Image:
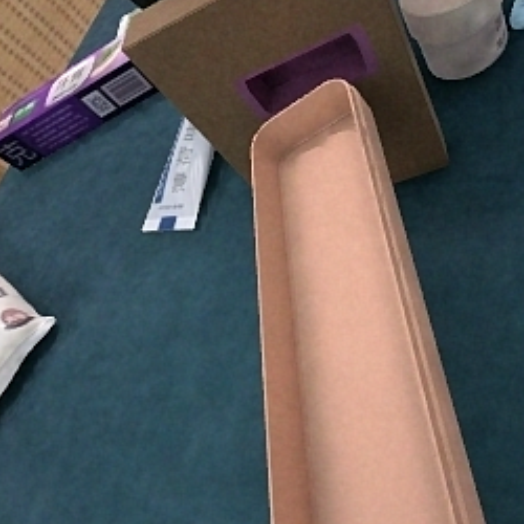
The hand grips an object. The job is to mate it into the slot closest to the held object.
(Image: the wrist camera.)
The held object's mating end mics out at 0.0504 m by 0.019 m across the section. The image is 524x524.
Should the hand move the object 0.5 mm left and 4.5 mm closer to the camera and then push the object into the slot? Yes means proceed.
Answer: No. Swing the object's rear end 5 degrees left, pivoting on its leading end. Roll it 8 degrees clockwise, as seen from its rear end. Then make that move, and guide it straight in.

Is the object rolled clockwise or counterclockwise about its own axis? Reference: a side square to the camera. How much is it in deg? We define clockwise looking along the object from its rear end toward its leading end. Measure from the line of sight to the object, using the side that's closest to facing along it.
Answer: counterclockwise, 29 degrees

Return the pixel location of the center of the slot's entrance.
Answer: [306, 76]

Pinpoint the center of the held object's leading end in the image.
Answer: [308, 114]

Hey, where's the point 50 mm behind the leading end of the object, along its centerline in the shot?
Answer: [322, 206]

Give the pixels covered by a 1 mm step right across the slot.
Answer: 2.3

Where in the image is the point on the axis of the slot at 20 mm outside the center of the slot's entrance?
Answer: [306, 108]

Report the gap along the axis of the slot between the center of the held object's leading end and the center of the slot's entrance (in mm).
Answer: 18.8 mm

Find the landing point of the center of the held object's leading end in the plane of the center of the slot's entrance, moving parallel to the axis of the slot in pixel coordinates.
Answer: [307, 85]
